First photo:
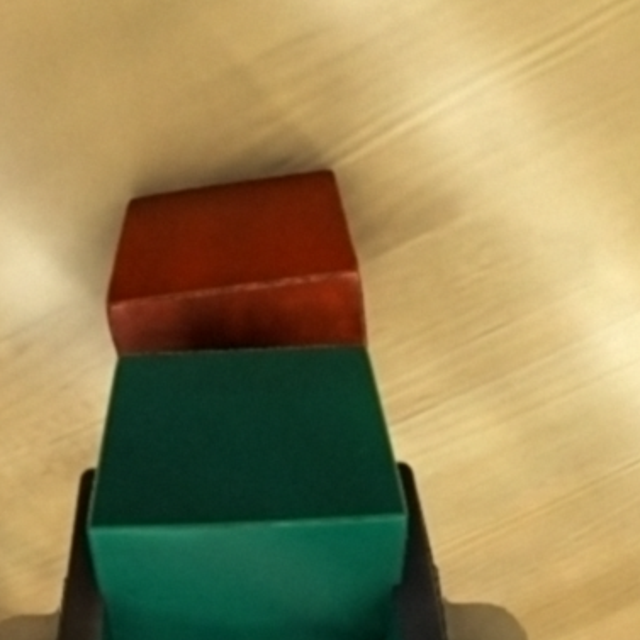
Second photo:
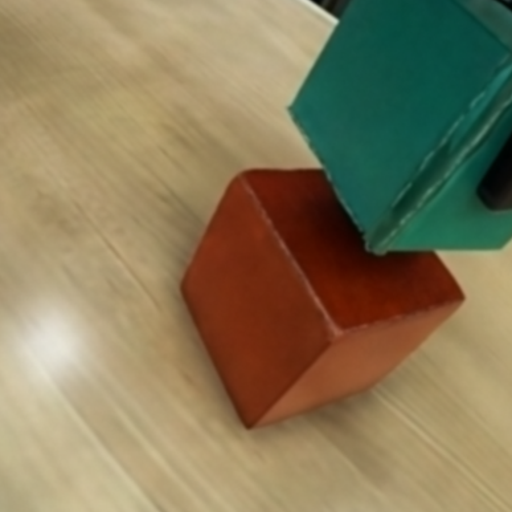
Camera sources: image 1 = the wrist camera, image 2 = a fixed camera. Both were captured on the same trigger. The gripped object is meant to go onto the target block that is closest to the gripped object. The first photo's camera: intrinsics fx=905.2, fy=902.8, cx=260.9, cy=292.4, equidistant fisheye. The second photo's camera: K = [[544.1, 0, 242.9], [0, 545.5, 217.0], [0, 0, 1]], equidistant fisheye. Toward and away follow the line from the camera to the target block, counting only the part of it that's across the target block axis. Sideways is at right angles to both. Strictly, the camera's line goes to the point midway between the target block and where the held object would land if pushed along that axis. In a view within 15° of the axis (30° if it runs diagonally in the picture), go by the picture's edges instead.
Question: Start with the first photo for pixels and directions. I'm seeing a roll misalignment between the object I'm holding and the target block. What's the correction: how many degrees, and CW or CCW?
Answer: 6° CCW

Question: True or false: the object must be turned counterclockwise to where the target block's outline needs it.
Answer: True

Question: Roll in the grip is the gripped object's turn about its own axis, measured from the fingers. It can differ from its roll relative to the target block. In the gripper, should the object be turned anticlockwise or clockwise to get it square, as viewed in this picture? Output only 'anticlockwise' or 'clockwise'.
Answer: clockwise

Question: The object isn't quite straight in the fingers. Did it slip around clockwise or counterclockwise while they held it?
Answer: It slipped around counterclockwise, 2 degrees.

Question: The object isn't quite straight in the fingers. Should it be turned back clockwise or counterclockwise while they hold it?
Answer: It should be turned back clockwise, 2 degrees.
